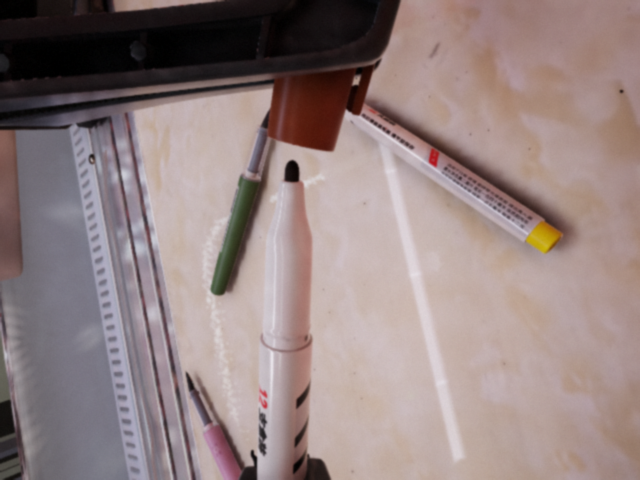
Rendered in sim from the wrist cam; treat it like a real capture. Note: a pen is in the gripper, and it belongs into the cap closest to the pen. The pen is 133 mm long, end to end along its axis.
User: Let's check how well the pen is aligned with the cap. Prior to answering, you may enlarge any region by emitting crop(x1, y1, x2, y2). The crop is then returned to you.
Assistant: crop(180, 80, 400, 300)
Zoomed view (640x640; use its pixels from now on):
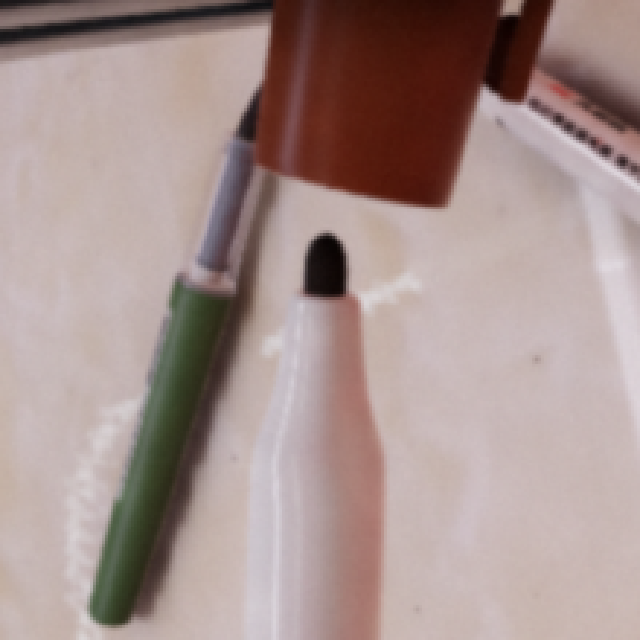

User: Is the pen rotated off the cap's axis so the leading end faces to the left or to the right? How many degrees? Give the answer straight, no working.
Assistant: 10° left

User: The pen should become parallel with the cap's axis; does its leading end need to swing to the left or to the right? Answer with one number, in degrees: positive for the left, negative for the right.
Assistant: -10

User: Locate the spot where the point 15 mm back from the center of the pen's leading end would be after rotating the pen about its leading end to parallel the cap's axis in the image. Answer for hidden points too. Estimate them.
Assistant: (276,481)

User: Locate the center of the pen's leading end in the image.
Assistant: (327,232)

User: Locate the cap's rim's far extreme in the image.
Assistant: (351,180)

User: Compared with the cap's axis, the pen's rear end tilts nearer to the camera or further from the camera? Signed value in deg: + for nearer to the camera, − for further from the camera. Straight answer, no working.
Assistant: 0

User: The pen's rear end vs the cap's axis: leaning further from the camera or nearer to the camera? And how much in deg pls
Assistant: 0°

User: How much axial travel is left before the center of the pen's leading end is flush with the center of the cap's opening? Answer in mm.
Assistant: 3 mm

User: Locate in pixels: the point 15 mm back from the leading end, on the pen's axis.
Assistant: (318,486)

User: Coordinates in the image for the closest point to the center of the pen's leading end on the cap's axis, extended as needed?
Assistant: (339,241)

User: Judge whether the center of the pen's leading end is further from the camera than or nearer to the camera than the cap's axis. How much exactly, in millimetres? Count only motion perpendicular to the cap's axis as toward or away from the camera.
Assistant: Can't tell exactly from this view: probably between 2 mm nearer and 8 mm further. A closer look or another angle would help.

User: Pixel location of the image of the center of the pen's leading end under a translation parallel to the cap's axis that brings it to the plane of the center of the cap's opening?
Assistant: (337,180)

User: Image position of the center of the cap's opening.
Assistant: (350,186)

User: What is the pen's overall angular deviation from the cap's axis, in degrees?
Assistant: 10
